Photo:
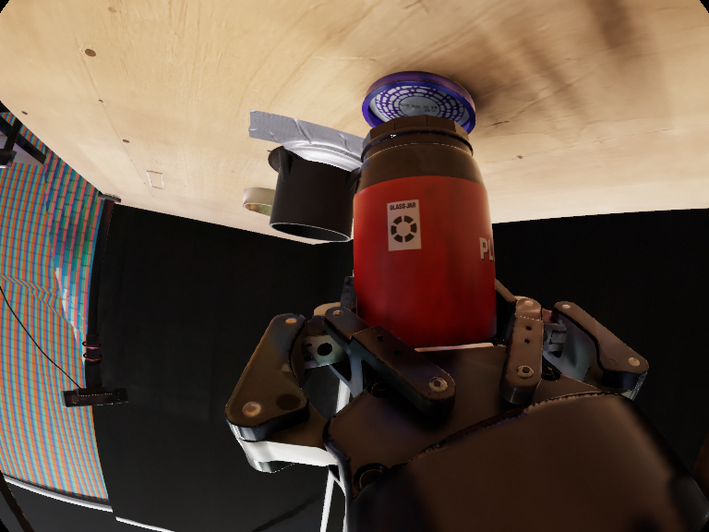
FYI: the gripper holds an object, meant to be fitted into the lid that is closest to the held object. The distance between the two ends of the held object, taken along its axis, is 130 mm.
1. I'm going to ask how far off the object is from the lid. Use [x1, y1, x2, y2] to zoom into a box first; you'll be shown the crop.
[250, 0, 640, 390]
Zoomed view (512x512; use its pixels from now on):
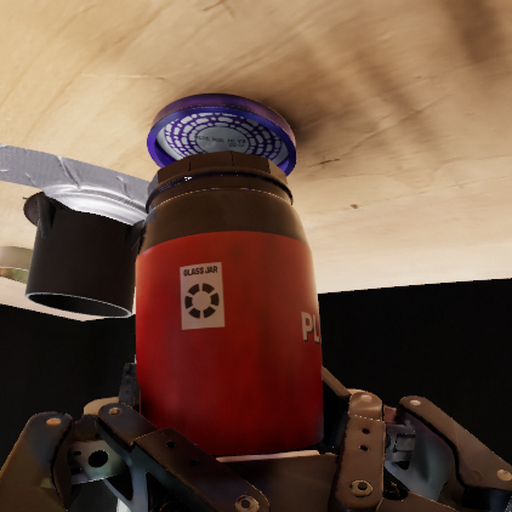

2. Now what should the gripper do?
Swing the object's rear end 10° to the left, pivoting on its leading end. Shift the object 0.8 mm toward the viewer. Then slide it straight in.
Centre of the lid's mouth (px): [221, 154]
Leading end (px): [217, 186]
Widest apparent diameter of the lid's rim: 134 px
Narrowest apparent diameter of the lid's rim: 72 px
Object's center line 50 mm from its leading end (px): [226, 299]
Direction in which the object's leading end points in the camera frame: [-0.02, -1.00, 0.09]
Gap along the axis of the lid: 16.3 mm
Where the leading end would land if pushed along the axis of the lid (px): [220, 155]
